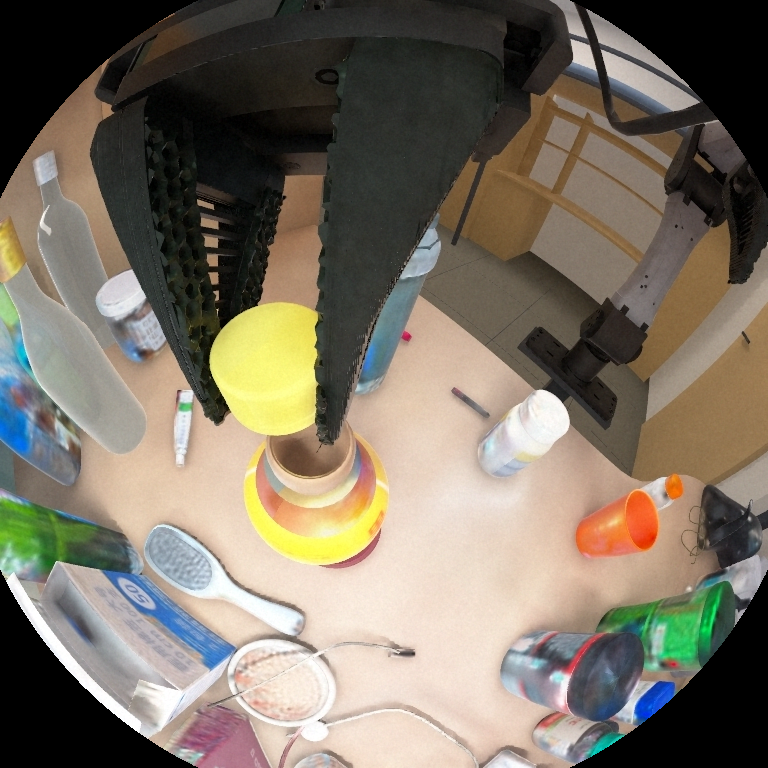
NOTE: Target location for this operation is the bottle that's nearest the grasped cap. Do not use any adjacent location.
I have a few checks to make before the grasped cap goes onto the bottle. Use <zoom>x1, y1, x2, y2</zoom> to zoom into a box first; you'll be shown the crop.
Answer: <zoom>190, 340, 400, 550</zoom>
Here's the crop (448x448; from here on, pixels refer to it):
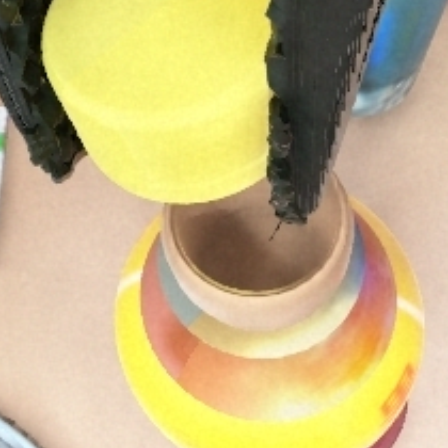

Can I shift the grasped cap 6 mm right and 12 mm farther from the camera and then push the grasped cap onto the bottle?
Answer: Not yet. That move goes the wrong way. Tilt the grasped cap's back end 4° right, pivoting on its lower end. Shift the grasped cap 6 mm right and 12 mm closer to the camera. Then slide it straight on.

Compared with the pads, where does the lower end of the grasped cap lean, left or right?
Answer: Left
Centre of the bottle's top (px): [255, 212]
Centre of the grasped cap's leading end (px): [194, 94]
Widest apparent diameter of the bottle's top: 185 px
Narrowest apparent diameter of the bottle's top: 167 px
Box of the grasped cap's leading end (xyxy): [81, 4, 313, 205]
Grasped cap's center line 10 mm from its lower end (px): [178, 44]
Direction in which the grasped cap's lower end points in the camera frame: [-0.11, 0.56, 0.82]
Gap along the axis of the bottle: 11 mm
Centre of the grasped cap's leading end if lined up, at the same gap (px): [251, 171]
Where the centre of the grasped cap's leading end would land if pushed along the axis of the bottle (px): [203, 141]
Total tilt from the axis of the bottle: 4°
